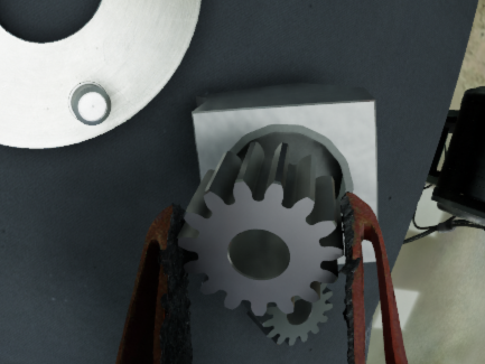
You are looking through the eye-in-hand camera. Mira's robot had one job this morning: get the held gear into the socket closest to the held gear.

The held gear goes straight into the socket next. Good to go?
No. Swing the held gear's back end 6.5° closer to the camera, pivoting on its leading end. Shift the held gear 4.2 mm right and 4.6 mm farther from the camera. Then slide it straight in.
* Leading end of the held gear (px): (268, 206)
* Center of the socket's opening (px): (284, 190)
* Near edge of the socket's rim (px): (294, 132)
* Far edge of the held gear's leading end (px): (259, 262)
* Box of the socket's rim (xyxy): [224, 131, 345, 244]
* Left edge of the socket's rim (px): (224, 180)
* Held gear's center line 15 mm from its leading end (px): (263, 233)
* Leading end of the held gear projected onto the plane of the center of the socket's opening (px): (275, 177)
